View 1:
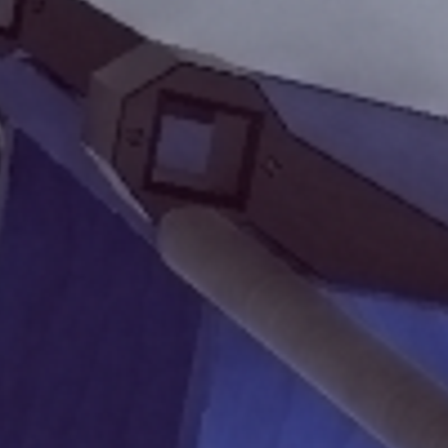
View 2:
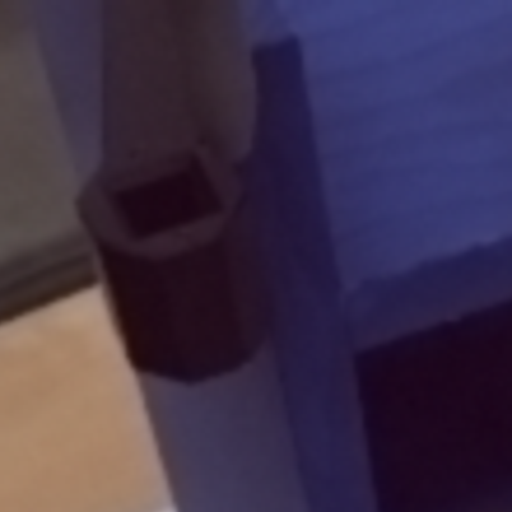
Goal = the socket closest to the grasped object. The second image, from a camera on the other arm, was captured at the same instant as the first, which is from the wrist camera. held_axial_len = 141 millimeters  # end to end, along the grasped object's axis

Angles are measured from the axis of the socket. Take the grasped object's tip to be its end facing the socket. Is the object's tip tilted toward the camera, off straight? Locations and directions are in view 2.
Yes.

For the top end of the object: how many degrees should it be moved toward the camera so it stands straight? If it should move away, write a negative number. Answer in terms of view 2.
+7°

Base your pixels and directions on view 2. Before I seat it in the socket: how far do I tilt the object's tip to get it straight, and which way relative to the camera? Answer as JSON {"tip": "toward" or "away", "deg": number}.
{"tip": "away", "deg": 7}

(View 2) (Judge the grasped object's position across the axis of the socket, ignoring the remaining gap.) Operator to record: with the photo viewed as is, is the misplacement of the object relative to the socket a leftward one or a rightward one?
Rightward
